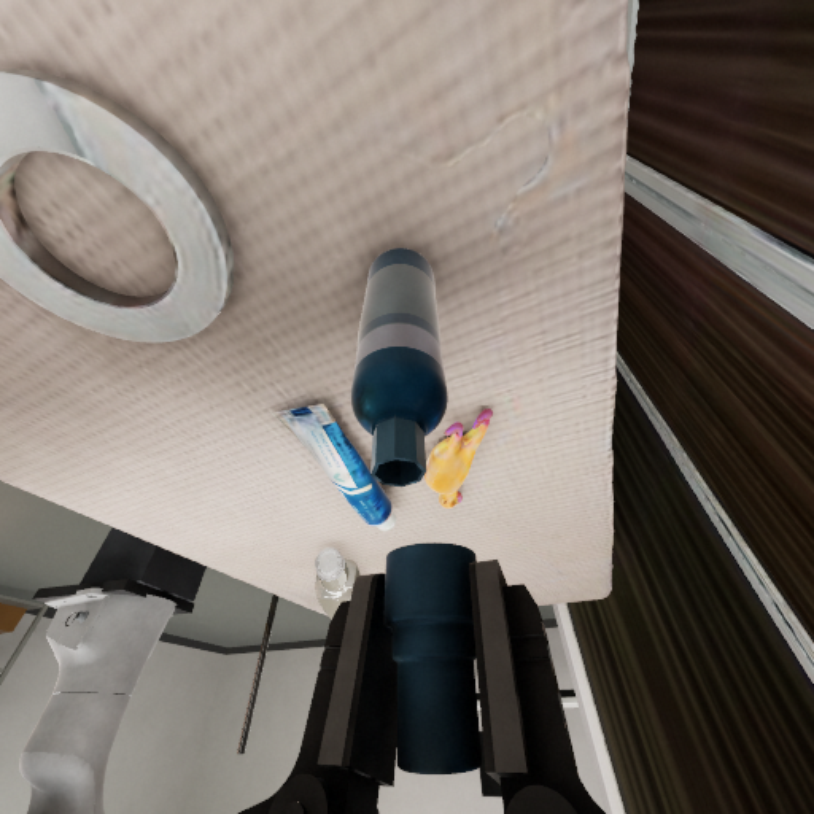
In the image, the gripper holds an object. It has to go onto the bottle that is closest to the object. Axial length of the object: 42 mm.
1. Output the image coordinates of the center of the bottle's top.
(398, 473)

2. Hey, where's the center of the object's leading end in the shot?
(430, 554)

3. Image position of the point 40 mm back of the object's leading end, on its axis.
(444, 756)

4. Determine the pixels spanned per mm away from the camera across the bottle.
1.6

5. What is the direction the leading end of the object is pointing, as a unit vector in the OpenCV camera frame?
[-0.03, -0.79, 0.61]

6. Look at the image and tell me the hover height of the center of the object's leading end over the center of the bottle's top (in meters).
0.028 m

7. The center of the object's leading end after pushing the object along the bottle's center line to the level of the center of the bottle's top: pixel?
(426, 467)

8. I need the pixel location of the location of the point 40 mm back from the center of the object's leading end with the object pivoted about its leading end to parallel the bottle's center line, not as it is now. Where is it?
(441, 758)

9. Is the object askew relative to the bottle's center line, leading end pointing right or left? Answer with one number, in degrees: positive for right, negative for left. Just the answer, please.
-1

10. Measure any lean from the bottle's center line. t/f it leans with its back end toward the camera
false

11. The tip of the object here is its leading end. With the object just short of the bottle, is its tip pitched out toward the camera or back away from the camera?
Out toward the camera

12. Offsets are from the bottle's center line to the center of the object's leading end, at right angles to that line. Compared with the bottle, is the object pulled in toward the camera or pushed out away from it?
Pulled in

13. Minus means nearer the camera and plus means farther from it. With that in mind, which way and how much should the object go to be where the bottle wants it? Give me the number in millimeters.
+3 mm

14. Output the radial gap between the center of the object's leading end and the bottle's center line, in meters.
0.010 m
